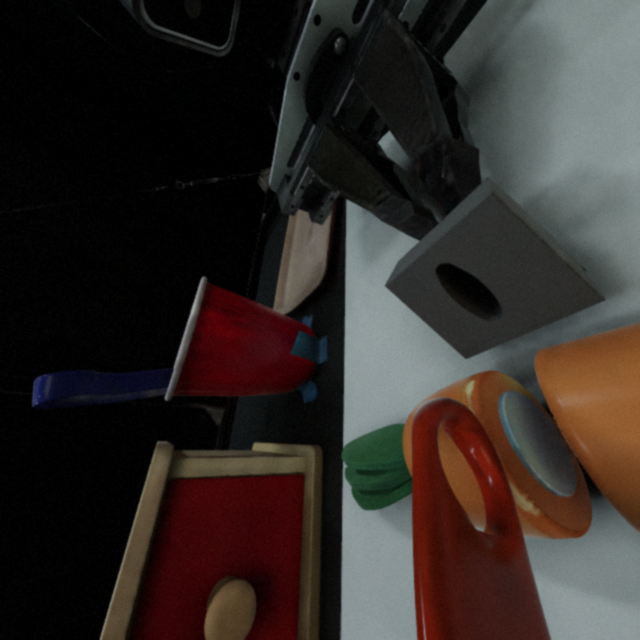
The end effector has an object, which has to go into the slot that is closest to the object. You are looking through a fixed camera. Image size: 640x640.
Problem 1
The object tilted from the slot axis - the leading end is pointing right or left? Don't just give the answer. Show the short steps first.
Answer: Leading end at x=447, y=405
20 mm back along its center line: x=470, y=509
If it were straight, that would be at x=437, y=500
The difference has a component of 34.9 px right
At about 7.39 px/mm, that's 34.9 / 7.39 = 4.7 mm
Its tail end leans asin(4.7 / 20) = 14° that way, so its leading end points left
Answer: Left
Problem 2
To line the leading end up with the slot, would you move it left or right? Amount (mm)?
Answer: 2.8 mm right
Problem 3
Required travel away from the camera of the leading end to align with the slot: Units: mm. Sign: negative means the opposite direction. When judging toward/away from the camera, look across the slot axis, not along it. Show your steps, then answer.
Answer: Leading end at x=447, y=405, slot at x=468, y=293
Gap along the axis ≈ 33.4 mm
Pushed straight in, it lands at x=455, y=321
Its miss has a component of 29.1 px away from the camera
Scale that way ≈ 2.78 px/mm
Offset = 29.1 / 2.78 = 10.5 mm
Answer: -10.5
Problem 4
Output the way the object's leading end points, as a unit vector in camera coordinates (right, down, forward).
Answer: [0.23, -0.56, 0.79]
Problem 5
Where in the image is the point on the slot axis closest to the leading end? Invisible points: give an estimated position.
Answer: x=464, y=374
